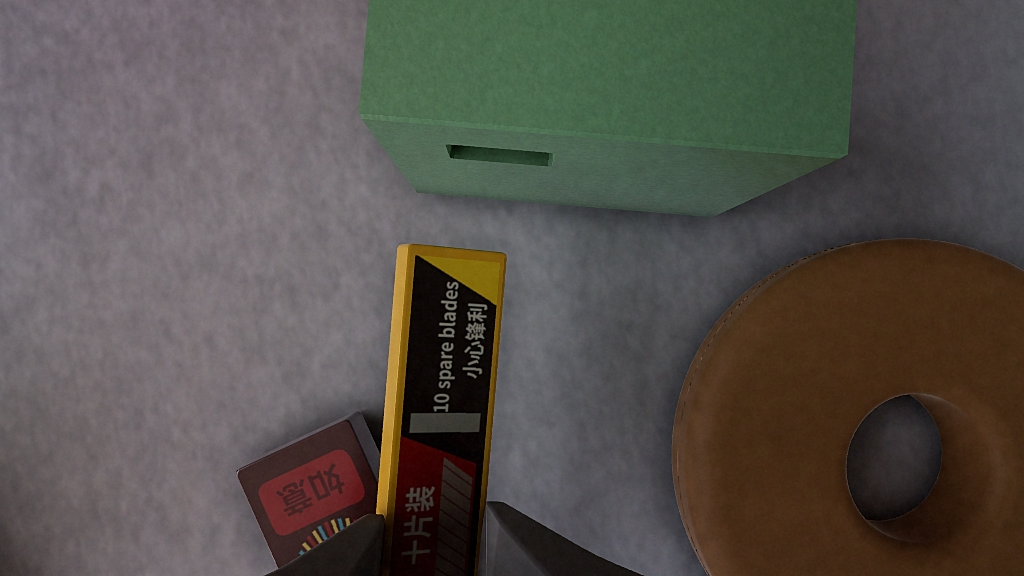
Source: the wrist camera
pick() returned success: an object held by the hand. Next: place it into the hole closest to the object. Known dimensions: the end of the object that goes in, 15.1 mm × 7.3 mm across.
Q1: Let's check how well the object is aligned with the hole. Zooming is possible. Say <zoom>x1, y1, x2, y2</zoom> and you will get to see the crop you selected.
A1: <zoom>210, 6, 780, 576</zoom>
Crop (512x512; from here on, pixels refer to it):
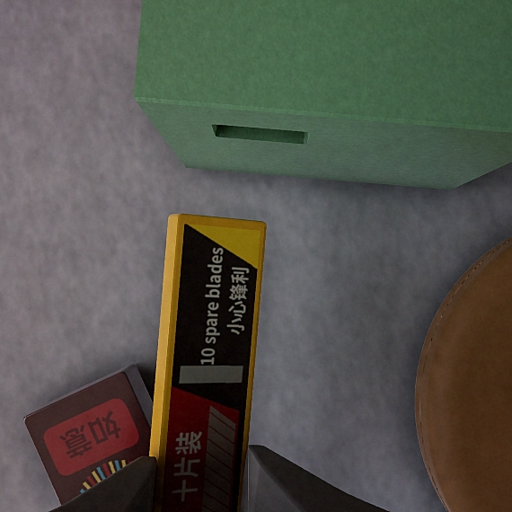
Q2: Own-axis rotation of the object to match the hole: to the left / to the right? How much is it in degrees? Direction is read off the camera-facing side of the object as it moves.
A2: left, 22°
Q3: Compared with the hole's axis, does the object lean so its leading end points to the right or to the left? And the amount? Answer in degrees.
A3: 0°
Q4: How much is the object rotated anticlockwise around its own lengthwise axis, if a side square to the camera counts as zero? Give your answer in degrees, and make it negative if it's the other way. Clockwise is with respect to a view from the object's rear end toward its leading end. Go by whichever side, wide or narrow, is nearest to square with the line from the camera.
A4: -16
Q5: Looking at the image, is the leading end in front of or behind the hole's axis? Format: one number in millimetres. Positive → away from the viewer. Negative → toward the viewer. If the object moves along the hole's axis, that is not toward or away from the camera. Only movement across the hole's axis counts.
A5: -0.2
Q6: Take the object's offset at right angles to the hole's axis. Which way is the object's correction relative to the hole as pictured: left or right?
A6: Right
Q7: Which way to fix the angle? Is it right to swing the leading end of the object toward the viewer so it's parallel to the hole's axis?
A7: no
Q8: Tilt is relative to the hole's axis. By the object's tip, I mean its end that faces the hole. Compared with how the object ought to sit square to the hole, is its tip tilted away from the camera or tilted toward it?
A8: Toward it
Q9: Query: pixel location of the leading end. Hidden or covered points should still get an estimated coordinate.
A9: (217, 217)
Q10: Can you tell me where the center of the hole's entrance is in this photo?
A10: (261, 134)
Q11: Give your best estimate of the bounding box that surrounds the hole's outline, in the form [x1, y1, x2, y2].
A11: [211, 123, 310, 144]
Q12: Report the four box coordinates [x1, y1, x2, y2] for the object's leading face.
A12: [168, 212, 268, 221]
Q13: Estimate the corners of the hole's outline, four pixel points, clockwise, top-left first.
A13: (211, 123), (310, 132), (307, 144), (215, 136)
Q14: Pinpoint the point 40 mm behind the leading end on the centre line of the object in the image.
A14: (198, 456)
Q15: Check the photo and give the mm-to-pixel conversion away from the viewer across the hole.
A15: 1.5
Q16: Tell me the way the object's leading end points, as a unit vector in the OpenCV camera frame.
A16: [0.08, -1.00, -0.02]
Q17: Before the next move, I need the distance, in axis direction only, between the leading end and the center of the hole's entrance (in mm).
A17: 14.5 mm
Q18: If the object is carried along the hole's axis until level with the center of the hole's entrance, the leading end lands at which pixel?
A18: (225, 130)
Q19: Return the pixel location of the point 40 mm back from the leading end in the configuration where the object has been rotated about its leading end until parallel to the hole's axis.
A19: (196, 462)
